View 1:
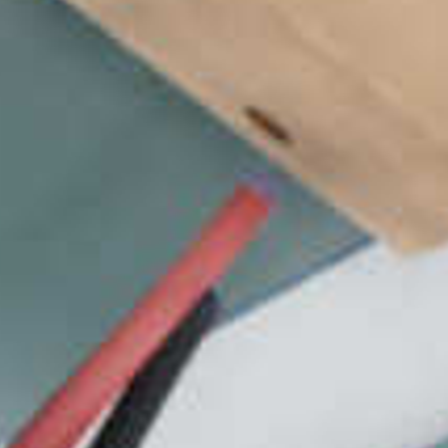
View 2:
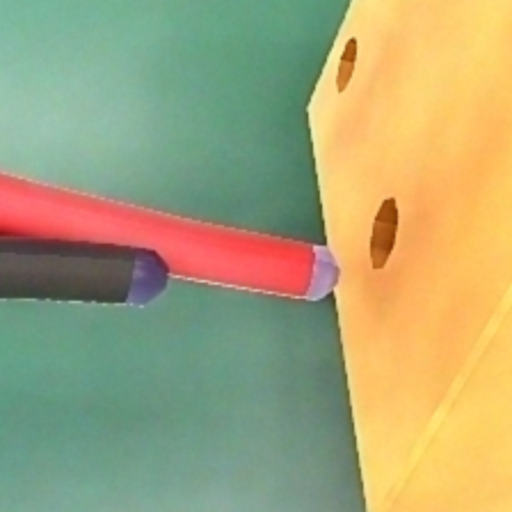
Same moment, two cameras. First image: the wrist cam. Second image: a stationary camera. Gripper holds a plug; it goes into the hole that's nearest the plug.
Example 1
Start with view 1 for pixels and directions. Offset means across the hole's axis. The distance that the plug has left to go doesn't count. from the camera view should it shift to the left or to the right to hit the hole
to the left

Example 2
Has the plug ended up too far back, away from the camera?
Yes

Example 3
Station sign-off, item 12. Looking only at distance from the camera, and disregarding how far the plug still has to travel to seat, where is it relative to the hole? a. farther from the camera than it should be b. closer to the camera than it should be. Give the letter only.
a

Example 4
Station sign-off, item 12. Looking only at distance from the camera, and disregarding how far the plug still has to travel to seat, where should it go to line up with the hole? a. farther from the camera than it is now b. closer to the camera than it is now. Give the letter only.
b
